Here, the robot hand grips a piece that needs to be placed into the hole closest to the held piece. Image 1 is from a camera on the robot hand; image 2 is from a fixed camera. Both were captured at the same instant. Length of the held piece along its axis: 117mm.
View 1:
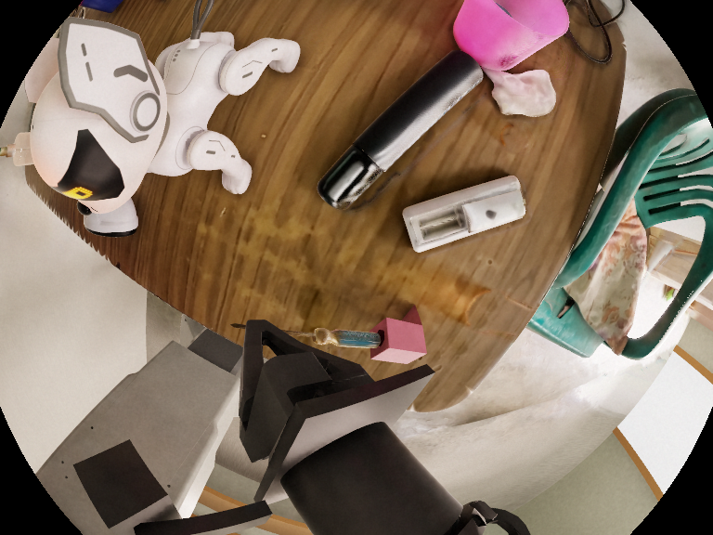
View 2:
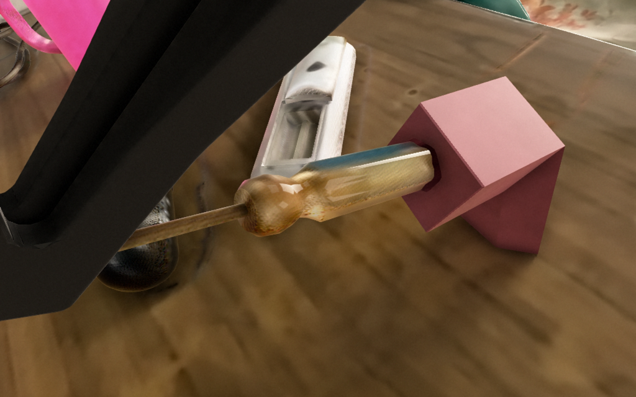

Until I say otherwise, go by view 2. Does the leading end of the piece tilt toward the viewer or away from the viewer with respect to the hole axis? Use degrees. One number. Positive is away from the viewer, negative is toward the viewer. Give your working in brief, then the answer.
If it were straight, the piece would be seen about 46° from end-on
It's seen about 39° from end-on
Its rear end leans 46 - 39 = 7° toward the viewer, so its leading end points away from the viewer
Answer: +7

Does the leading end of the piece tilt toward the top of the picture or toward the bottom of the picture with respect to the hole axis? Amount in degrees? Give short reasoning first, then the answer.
Leading end at (420, 164)
50 mm back along its center line: (269, 204)
If it were straight, that would be at (265, 228)
The difference has a component of 20.4 px toward the top of the picture
At about 4.68 px/mm, that's 20.4 / 4.68 = 4.4 mm
Its rear end leans asin(4.4 / 50) = 5° that way, so its leading end points toward the bottom of the picture
Answer: Down, 5 degrees

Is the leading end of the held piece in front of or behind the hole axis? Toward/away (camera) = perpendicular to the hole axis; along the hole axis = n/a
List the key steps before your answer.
View 2: leading end at (420, 164), hole at (419, 165)
View 1: leading end at (377, 340), hole at (379, 338)
Let g be the gap along the axis, d the offset away from view 2's camera, and s the offset downward in view 2
s ≈ -0.1 mm
In view 2 it looks -0.4 mm out along the axis: 0.72 g + 0.7 d = -0.4
In view 1 it looks 2.1 mm across the axis (down is positive): -0.98 d + 0.18 s = 2.1
Solving: g = 1.5 mm, d = -2.2 mm
Answer: In front
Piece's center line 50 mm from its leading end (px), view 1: (322, 336)
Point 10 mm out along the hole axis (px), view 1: (369, 336)
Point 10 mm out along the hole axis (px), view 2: (394, 175)
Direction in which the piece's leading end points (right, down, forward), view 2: [0.77, -0.21, 0.60]
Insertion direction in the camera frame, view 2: [0.80, -0.32, 0.51]
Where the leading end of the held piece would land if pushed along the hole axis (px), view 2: (424, 162)
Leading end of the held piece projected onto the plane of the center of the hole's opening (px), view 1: (379, 340)
